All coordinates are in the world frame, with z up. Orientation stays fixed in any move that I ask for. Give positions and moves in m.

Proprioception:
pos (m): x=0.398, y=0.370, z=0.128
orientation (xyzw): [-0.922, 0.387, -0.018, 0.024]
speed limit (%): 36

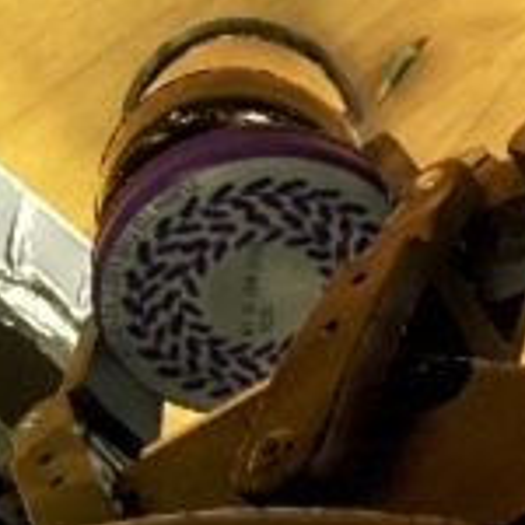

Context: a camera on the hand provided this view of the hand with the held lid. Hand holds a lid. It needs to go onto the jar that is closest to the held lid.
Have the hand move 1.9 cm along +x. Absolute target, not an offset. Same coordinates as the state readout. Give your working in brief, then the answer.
Now at x=0.398, y=0.370, z=0.128
Move by x=0.019, y=0.000, z=0.000
x: 0.398 + 0.019 = 0.417
y: 0.370 + 0.000 = 0.370
z: 0.128 + 0.000 = 0.128
Answer: x=0.417, y=0.370, z=0.128
